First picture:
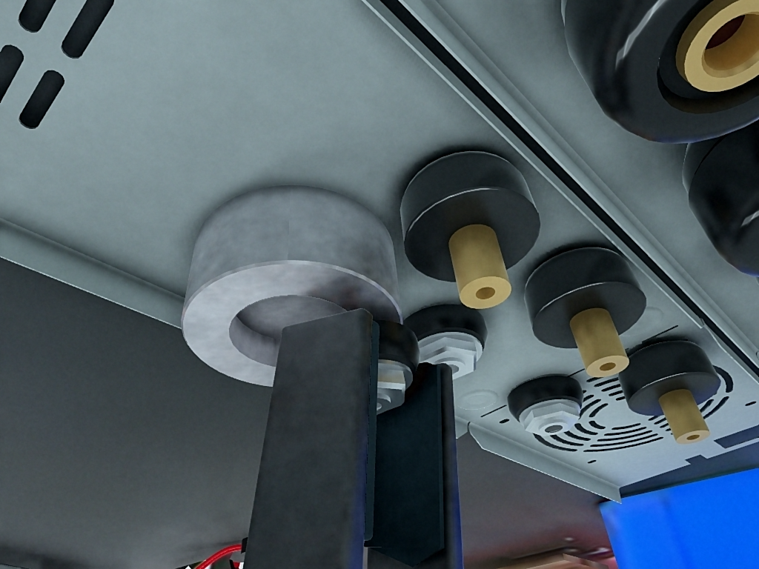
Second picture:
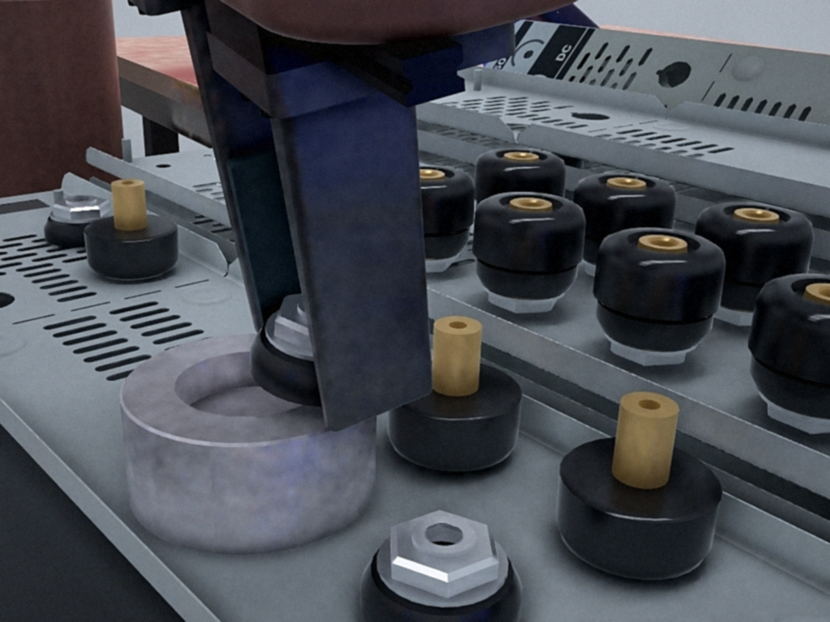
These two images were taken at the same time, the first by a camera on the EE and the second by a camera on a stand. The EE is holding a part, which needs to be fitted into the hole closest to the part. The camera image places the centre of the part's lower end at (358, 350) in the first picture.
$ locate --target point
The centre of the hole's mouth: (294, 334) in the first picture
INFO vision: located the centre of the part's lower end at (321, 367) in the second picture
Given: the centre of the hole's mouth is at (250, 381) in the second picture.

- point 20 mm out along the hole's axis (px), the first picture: (293, 407)
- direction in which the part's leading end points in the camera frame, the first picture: [-0.15, -0.82, 0.55]
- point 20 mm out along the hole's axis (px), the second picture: (247, 294)
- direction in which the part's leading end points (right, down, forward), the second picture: [-0.10, 0.88, 0.46]
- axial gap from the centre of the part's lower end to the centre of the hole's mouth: 4.9 mm
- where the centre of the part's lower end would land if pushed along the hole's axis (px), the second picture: (321, 389)
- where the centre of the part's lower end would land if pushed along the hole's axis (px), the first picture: (357, 334)
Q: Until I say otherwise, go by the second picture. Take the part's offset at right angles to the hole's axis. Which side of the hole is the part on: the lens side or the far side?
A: the lens side
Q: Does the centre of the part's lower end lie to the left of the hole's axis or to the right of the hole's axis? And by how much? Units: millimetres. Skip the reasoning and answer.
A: right, 14.9 mm
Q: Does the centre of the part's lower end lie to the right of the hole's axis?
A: yes
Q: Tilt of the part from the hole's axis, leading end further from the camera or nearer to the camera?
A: further
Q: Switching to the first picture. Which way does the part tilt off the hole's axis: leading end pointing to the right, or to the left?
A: left
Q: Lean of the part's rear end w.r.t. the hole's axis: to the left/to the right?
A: right
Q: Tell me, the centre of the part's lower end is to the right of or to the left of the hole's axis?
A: right
